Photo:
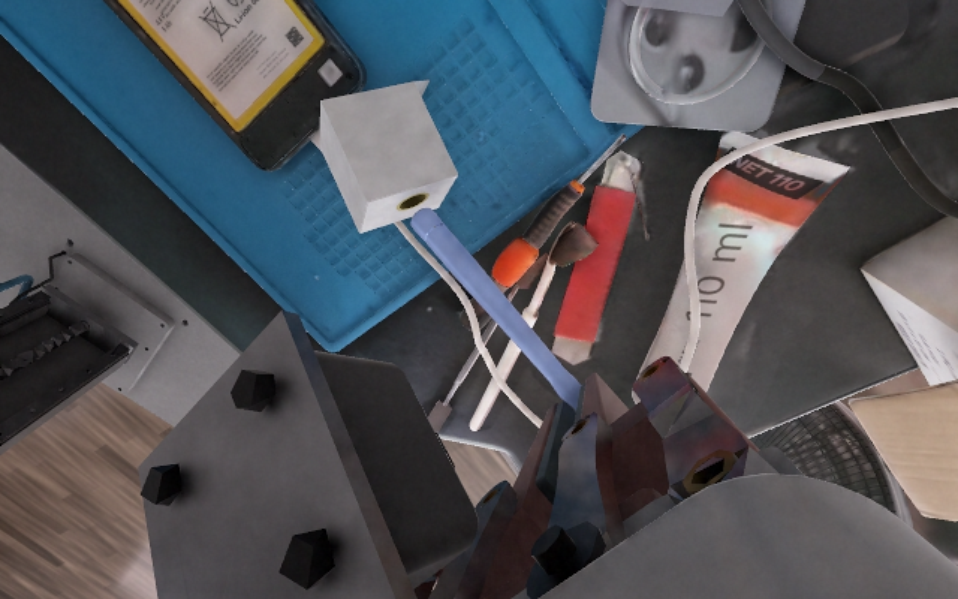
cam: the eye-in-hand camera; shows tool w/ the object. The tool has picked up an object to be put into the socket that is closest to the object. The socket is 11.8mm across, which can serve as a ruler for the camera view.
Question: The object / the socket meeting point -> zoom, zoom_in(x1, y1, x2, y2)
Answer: zoom_in(330, 140, 500, 310)
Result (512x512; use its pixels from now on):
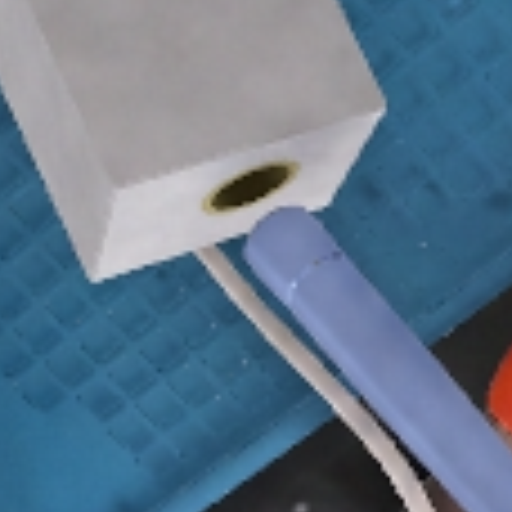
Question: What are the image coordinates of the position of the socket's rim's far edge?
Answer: (256, 200)
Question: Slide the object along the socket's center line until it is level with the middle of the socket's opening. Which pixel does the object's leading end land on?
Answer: (252, 187)
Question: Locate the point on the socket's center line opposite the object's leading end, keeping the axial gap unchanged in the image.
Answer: (270, 230)
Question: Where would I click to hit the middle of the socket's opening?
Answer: (250, 187)
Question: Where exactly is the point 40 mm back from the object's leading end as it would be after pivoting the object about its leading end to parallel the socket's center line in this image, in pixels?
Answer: (396, 493)
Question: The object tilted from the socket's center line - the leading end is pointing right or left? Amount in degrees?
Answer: Left, 14°
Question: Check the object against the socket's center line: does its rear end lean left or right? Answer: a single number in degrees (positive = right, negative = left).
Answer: 14
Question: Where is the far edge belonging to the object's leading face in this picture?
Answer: (282, 246)
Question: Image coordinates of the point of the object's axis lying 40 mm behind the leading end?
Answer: (453, 440)
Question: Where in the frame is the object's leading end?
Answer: (271, 229)
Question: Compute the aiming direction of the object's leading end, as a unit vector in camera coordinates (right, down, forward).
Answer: [-0.62, -0.73, 0.30]
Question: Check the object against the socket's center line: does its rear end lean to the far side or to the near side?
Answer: Near side
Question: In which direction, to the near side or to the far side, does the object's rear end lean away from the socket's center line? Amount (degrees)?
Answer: Near side, 14°
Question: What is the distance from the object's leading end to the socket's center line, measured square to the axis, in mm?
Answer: 0 mm
